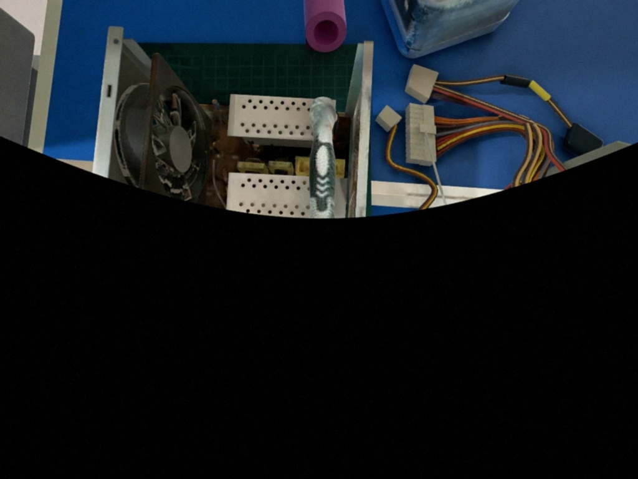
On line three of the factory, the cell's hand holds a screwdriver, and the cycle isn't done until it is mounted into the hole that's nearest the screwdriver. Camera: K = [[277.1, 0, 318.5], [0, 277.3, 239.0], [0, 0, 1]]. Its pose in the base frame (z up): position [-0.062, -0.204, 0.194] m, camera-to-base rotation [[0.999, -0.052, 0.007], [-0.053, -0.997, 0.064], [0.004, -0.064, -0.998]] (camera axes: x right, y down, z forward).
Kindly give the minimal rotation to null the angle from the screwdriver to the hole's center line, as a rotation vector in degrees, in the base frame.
[-4, 1, 4]
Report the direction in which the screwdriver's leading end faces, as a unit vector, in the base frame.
[0.06, 0.99, -0.15]
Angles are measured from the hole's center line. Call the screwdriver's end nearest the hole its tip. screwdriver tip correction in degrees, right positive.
-4
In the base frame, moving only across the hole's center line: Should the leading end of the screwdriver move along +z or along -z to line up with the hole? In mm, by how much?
-z, 0.2 mm
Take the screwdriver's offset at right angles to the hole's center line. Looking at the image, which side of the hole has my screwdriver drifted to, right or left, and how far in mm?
Left, 5.3 mm
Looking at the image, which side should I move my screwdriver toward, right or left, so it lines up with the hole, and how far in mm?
Right, 5.3 mm
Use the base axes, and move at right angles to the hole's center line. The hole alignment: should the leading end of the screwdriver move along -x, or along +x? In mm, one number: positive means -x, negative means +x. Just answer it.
-5.3
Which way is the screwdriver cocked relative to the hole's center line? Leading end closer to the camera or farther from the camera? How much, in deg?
Closer, 3°
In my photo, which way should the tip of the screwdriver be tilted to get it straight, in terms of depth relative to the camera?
Away from the camera
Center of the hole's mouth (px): (325, 33)
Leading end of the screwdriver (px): (322, 104)
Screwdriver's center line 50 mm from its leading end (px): (322, 182)
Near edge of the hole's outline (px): (325, 20)
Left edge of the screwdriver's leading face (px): (310, 105)
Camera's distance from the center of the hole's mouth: 22.8 cm
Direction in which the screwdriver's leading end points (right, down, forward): [0.01, -0.98, 0.22]
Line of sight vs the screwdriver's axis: 52°
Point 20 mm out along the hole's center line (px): (327, 56)
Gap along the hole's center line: 57.3 mm
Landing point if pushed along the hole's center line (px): (317, 33)
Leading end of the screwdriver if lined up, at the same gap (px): (331, 104)
